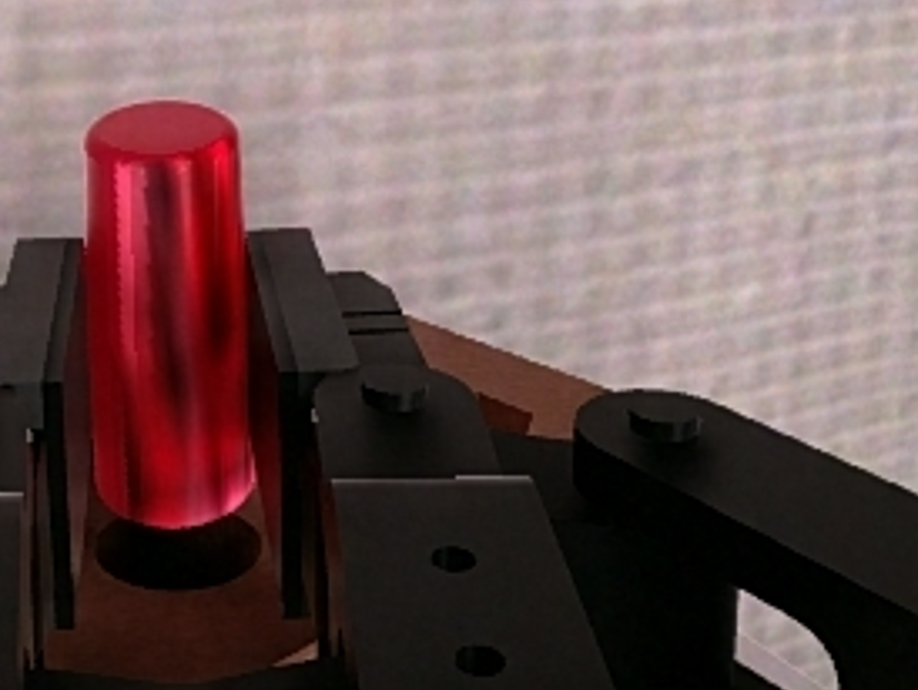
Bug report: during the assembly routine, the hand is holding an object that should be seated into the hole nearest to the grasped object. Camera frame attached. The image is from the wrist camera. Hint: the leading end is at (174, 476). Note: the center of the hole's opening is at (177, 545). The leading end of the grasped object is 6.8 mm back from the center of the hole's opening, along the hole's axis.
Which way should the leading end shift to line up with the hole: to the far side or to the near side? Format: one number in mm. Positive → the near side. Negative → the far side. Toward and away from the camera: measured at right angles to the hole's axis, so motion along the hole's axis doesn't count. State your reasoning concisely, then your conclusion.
Leading end at (174, 476), hole at (177, 545)
Gap along the axis ≈ 6.8 mm
Pushed straight in, it lands at (176, 535)
Its miss has a component of 10.4 px to the far side
Scale that way ≈ 4.75 px/mm
Offset = 10.4 / 4.75 = 2.2 mm
Answer: 2.2
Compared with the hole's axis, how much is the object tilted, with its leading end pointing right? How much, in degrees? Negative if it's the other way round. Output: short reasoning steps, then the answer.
Leading end at (174, 476)
30 mm back along its center line: (165, 228)
If it were straight, that would be at (169, 208)
The difference has a component of 4.3 px left
At about 9.84 px/mm, that's 4.3 / 9.84 = 0.4 mm
Its rear end leans asin(0.4 / 30) = 1° that way, so its leading end points right
Answer: 1
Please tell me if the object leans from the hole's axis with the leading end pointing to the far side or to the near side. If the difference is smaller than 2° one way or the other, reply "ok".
far side
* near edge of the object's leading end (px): (176, 528)
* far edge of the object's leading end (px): (173, 429)
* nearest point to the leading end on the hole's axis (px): (176, 486)
